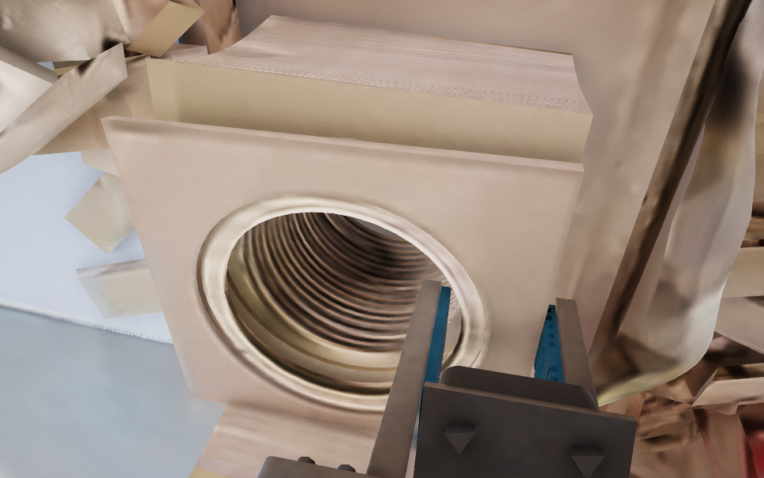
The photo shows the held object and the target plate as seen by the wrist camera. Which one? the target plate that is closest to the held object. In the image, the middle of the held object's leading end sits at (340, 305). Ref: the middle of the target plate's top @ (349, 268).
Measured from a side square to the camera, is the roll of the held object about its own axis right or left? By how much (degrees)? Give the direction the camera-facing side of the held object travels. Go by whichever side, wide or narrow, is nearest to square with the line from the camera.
16 degrees left
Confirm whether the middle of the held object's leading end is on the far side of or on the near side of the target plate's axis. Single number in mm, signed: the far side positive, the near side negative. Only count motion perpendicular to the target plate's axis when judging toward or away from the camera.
7.7
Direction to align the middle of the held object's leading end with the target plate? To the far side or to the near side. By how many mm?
7.7 mm to the near side
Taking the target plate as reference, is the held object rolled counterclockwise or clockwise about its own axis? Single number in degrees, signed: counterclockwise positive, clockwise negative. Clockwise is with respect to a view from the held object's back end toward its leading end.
2
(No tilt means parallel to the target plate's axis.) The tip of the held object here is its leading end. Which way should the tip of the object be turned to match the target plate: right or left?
Right
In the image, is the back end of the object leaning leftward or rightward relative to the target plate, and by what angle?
Rightward, 2°
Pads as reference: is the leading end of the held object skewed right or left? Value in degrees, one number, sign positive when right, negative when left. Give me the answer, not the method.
0
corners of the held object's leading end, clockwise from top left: (110, 113), (583, 161), (511, 447), (198, 389)
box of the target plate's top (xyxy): [143, 56, 596, 433]
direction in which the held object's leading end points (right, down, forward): [0.21, -0.62, 0.76]
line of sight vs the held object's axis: 49 degrees
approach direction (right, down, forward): [0.22, -0.53, 0.82]
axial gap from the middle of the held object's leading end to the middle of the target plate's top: 9.4 mm
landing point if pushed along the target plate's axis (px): (348, 287)
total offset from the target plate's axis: 8.0 mm
